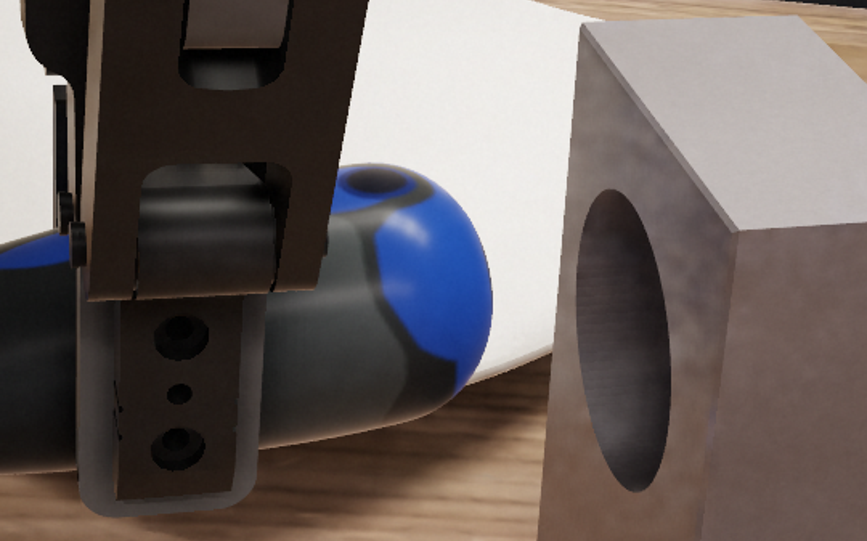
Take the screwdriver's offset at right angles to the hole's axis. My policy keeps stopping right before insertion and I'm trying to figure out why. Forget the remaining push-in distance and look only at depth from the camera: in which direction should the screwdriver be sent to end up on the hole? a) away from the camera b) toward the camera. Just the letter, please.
b
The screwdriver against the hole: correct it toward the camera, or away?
toward the camera
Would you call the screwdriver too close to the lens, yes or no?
No
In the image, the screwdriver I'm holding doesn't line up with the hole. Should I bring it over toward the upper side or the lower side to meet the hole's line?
lower
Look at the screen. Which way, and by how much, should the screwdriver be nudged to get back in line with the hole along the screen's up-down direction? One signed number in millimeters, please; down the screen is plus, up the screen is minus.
+10.7 mm
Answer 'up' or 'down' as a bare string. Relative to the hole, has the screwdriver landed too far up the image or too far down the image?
up
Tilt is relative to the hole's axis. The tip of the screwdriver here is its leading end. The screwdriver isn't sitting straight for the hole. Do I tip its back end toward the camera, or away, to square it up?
Toward
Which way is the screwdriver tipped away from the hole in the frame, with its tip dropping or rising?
rising
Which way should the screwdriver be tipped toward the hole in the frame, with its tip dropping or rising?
dropping
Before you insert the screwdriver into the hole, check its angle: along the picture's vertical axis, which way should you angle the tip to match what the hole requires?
Down
